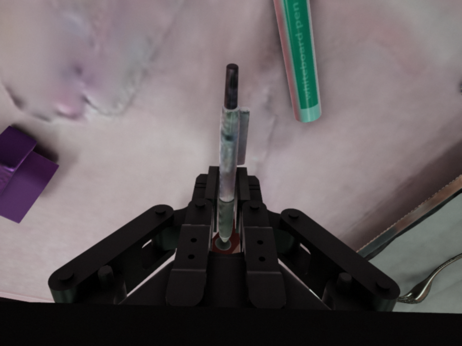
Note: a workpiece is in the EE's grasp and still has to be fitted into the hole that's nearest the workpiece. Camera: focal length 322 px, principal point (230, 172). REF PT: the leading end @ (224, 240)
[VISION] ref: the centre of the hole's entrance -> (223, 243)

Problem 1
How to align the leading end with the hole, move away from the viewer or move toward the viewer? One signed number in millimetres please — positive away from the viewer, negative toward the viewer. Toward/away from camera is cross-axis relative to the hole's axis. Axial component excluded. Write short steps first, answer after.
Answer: Leading end at (224, 240), hole at (223, 243)
Gap along the axis ≈ 4.3 mm
Pushed straight in, it lands at (223, 244)
Its miss has a component of 0.5 px toward the viewer
Scale that way ≈ 1.04 px/mm
Offset = 0.5 / 1.04 = 0.5 mm
=> 0.5
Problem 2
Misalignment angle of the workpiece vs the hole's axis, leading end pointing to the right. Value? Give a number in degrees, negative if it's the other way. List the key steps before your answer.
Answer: Leading end at (224, 240)
50 mm back along its center line: (226, 199)
If it were straight, that would be at (238, 193)
The difference has a component of 10.0 px to the left
At about 1.53 px/mm, that's 10.0 / 1.53 = 6.5 mm
Its tail end leans asin(6.5 / 50) = 7° that way, so its leading end points to the right
=> 7
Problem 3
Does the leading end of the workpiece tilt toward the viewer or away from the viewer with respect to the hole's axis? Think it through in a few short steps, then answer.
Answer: Leading end at (224, 240)
50 mm back along its center line: (226, 199)
If it were straight, that would be at (238, 193)
The difference has a component of 7.7 px toward the viewer
At about 1.04 px/mm, that's 7.7 / 1.04 = 7.4 mm
Its tail end leans asin(7.4 / 50) = 9° that way, so its leading end points away from the viewer
=> Away
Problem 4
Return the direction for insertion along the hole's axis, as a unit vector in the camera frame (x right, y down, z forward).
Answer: [-0.20, 0.75, 0.63]
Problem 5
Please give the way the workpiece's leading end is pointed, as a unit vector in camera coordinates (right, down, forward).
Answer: [-0.04, 0.69, 0.72]
